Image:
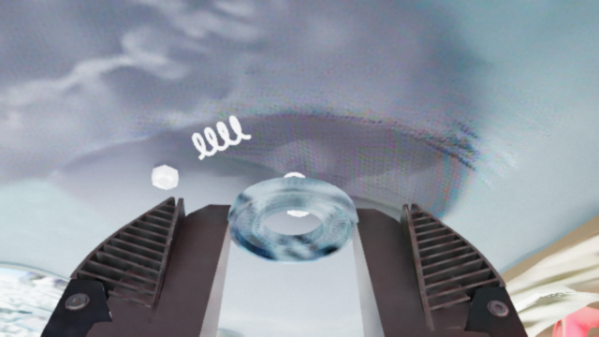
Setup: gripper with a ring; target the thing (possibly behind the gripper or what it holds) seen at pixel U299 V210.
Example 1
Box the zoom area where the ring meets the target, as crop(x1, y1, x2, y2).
crop(160, 130, 360, 330)
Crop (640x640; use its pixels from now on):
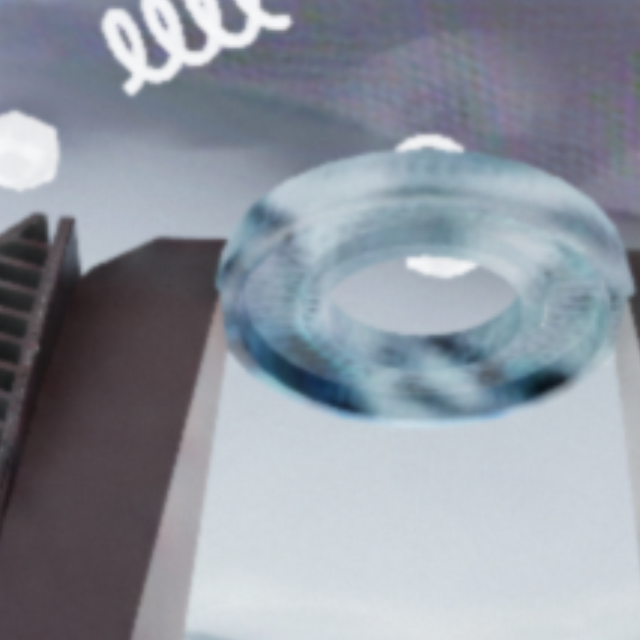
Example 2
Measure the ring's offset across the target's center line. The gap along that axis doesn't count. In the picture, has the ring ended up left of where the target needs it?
Yes
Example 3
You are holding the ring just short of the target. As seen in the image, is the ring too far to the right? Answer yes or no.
No
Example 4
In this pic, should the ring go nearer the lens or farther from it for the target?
Farther
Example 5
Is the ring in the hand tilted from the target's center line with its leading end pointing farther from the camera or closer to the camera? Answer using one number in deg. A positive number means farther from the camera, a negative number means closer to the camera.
0
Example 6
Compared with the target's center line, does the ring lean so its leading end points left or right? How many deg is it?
right, 1 deg
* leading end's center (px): (424, 280)
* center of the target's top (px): (446, 255)
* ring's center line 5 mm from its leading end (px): (424, 316)
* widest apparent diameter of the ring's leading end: 407 px
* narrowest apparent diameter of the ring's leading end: 237 px
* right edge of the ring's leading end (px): (627, 276)
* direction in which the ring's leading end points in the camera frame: [-0.02, -0.74, 0.67]
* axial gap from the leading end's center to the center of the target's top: 4.8 mm
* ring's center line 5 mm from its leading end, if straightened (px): (424, 316)
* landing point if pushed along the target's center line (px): (423, 247)
